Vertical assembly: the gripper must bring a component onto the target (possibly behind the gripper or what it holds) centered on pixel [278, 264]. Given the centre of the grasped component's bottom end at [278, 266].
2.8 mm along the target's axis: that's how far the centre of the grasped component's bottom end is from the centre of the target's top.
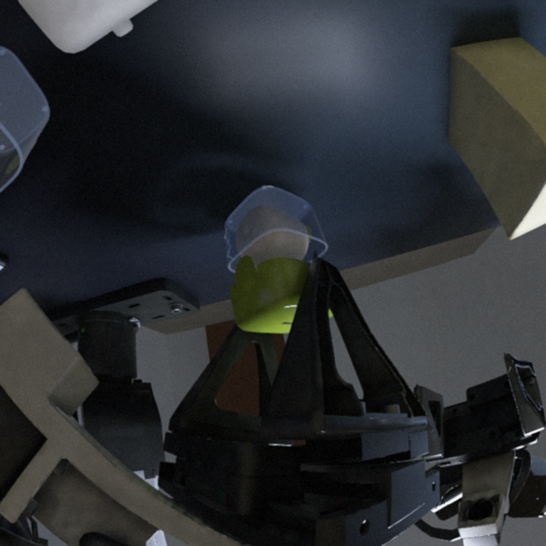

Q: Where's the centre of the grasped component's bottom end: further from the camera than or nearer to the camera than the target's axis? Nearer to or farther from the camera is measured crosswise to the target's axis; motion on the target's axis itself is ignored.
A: Nearer
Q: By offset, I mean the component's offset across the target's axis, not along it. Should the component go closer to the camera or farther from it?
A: Farther
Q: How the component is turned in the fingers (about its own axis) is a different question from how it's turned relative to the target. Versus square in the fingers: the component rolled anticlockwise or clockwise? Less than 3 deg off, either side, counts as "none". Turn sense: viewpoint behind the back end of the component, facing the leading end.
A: none
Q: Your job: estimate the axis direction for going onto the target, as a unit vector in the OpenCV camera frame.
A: [-0.19, -0.89, 0.42]
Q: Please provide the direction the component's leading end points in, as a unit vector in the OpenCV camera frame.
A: [-0.16, -0.88, 0.44]
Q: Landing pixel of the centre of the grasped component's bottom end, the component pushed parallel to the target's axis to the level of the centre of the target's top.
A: [277, 261]
